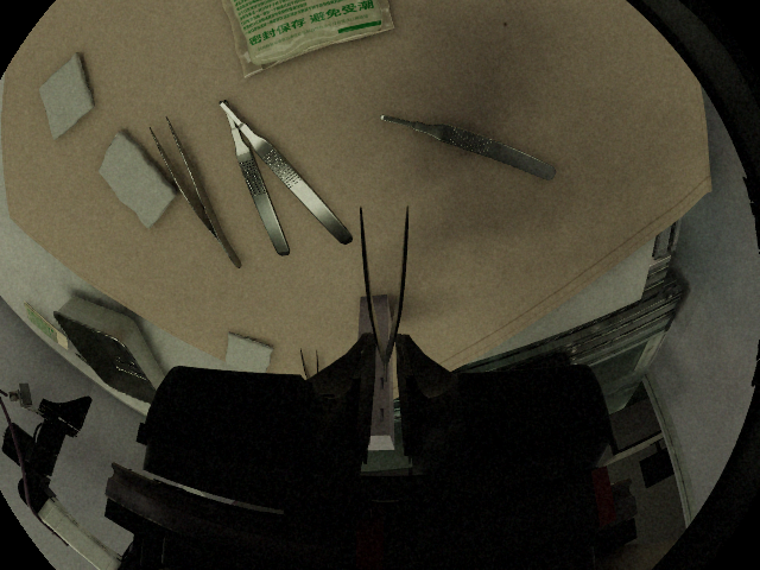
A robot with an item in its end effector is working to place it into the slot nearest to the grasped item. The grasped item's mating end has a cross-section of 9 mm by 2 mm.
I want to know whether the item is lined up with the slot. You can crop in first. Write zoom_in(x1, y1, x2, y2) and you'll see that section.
zoom_in(330, 340, 450, 460)
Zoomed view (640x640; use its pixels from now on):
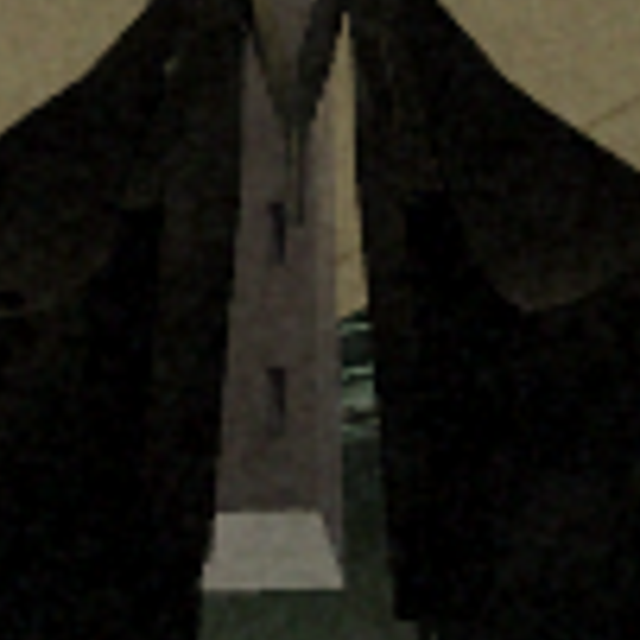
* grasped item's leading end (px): (294, 206)
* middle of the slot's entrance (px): (275, 233)
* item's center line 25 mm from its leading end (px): (294, 135)
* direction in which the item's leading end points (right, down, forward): [0.02, 0.59, 0.81]
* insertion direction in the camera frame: [0.12, 0.72, 0.69]
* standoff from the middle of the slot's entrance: 10.0 mm
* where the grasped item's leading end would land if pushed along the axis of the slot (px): (303, 243)
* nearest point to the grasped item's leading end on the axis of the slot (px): (265, 196)

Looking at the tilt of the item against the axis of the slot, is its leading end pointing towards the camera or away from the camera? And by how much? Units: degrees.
11° away

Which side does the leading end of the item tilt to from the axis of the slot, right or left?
left

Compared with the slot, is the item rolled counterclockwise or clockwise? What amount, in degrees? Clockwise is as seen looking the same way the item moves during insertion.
0°

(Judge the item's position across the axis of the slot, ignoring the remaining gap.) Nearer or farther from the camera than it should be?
nearer

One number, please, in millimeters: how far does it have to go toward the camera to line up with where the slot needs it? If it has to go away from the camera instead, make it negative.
-2.3 mm
